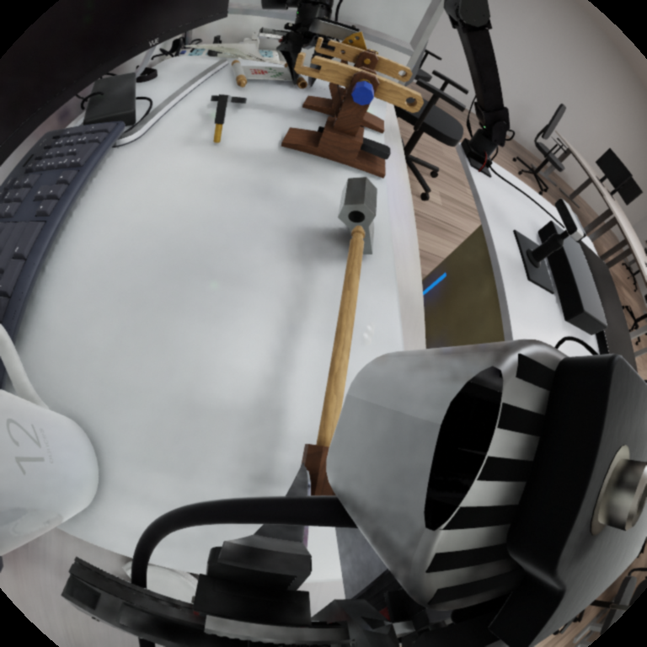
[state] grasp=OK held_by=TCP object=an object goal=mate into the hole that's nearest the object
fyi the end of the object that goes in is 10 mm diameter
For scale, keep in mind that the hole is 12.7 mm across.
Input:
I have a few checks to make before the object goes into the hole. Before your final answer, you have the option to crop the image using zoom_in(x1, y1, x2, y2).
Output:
zoom_in(310, 150, 410, 250)
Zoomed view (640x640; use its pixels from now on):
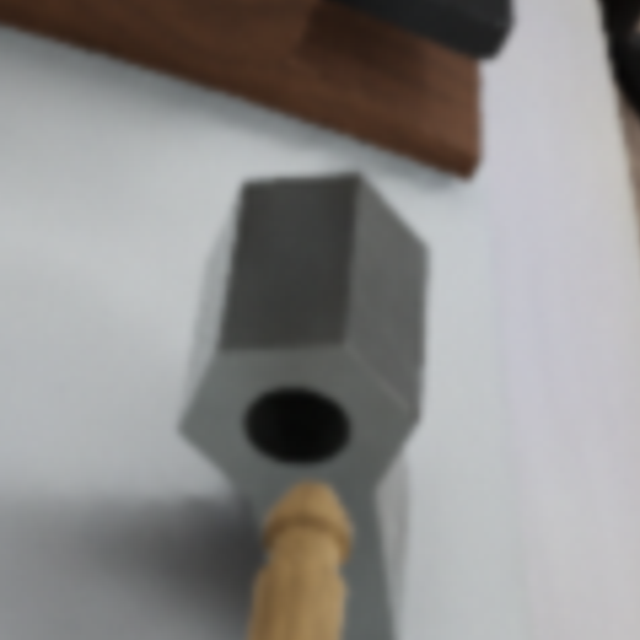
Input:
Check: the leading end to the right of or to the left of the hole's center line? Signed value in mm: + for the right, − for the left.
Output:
2.7
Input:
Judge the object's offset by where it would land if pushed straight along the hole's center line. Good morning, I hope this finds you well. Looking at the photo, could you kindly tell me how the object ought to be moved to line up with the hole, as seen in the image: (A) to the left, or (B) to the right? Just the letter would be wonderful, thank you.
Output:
A
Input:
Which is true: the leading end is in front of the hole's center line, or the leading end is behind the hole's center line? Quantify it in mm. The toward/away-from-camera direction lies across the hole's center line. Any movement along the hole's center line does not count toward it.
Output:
behind, 2.5 mm
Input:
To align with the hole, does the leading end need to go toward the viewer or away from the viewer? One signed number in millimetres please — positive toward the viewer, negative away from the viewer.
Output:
2.5
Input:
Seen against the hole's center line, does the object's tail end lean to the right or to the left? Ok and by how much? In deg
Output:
left, 1°
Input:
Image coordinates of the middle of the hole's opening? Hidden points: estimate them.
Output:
(297, 427)
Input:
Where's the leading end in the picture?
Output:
(312, 498)
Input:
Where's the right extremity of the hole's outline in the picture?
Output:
(350, 433)
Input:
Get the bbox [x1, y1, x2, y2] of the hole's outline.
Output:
[243, 388, 350, 465]
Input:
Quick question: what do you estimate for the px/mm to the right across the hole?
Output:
8.5
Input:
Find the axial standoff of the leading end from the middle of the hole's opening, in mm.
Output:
9.3 mm
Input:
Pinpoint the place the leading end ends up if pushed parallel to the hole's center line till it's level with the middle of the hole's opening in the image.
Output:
(318, 444)
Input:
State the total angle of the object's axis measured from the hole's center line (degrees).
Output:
2°
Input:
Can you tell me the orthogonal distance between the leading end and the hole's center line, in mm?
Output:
3.7 mm
